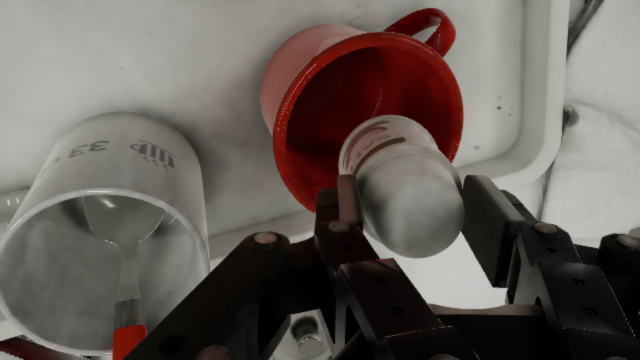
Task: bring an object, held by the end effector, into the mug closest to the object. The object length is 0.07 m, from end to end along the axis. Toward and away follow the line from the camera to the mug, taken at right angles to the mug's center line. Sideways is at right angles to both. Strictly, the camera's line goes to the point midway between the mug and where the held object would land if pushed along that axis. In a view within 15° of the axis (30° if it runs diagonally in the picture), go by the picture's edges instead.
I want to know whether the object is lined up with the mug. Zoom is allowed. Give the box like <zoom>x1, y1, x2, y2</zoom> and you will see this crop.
<zoom>230, 0, 570, 340</zoom>
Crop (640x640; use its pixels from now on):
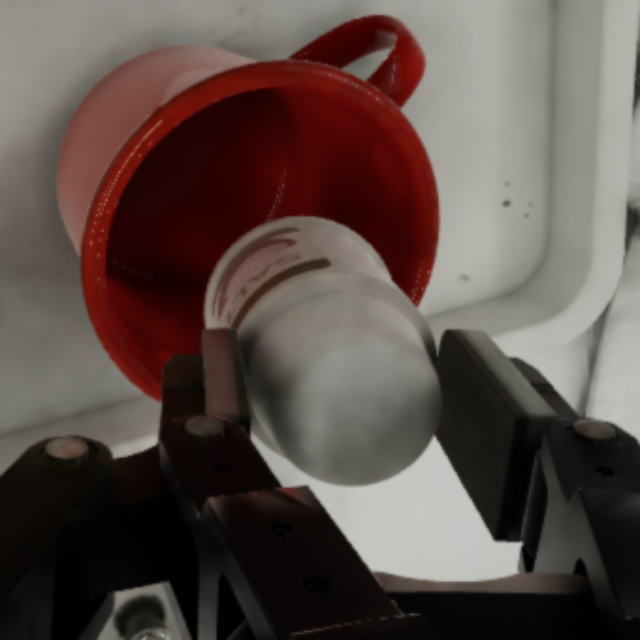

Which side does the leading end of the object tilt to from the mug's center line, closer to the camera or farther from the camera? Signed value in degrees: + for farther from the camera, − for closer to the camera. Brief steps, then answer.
If it were straight, the object would be seen about 33° from end-on
It's seen about 16° from end-on
Its back end leans 33 - 16 = 17° closer to the camera, so its leading end points farther from the camera
Answer: 17

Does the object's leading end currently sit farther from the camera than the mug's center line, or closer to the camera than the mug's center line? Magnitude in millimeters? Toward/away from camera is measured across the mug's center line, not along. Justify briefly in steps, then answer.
Leading end at (298, 310), mug at (271, 260)
Gap along the axis ≈ 7.7 mm
Pushed straight in, it lands at (286, 298)
Its miss has a component of 37.4 px farther from the camera
Scale that way ≈ 3.55 px/mm
Offset = 37.4 / 3.55 = 10.5 mm
Answer: Farther, 10.5 mm
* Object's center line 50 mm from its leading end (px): (337, 375)
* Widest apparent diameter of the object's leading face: 190 px
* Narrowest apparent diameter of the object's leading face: 182 px
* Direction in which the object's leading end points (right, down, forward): [-0.01, -0.27, 0.96]
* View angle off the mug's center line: 29°
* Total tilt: 17°
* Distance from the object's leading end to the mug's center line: 11.4 mm
